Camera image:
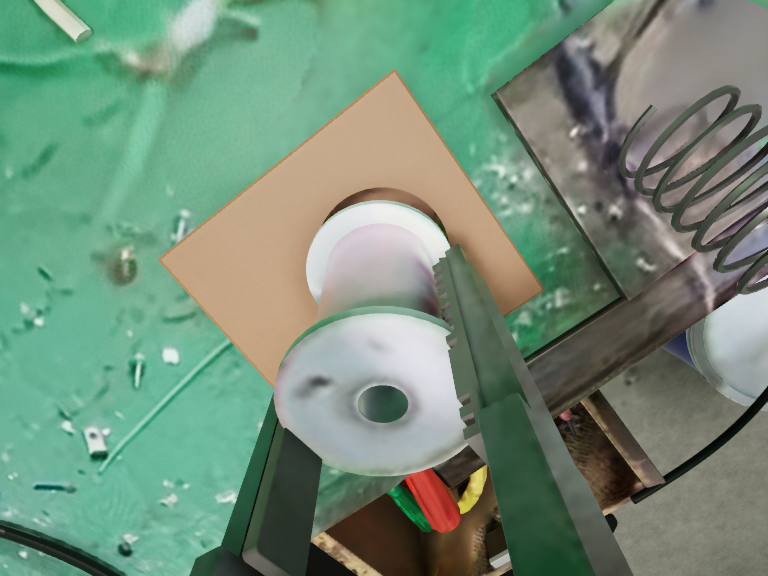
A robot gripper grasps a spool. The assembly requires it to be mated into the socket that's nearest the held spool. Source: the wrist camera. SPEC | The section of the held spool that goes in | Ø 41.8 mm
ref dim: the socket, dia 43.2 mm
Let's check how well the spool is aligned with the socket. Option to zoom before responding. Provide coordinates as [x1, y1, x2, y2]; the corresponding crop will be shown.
[170, 140, 490, 460]
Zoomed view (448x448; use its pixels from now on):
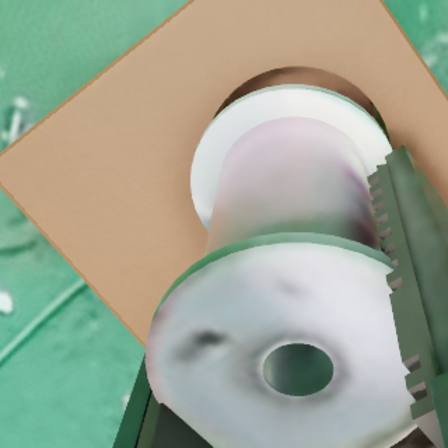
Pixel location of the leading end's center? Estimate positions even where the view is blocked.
[294, 181]
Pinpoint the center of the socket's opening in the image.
[297, 161]
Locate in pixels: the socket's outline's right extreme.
[391, 161]
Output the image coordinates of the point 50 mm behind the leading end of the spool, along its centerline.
[294, 344]
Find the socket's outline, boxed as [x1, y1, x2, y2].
[203, 66, 391, 249]
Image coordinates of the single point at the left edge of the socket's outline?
[203, 161]
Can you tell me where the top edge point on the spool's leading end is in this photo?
[294, 83]
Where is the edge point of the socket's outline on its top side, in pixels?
[297, 65]
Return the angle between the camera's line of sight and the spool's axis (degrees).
27°
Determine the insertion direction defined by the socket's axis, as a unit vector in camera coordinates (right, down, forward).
[0.00, -0.28, 0.96]
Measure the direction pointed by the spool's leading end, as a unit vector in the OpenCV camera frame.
[-0.01, -0.49, 0.87]
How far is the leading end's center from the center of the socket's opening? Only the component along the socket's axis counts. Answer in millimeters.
Can't tell exactly from nearly end-on: roughly 14 to 31 mm. A side view would settle it.
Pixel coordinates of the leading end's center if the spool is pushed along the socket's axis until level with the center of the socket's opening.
[295, 162]
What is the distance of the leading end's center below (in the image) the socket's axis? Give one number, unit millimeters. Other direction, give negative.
+0.3
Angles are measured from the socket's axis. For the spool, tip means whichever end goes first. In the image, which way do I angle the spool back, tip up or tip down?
Tip down
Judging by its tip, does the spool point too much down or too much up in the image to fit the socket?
up
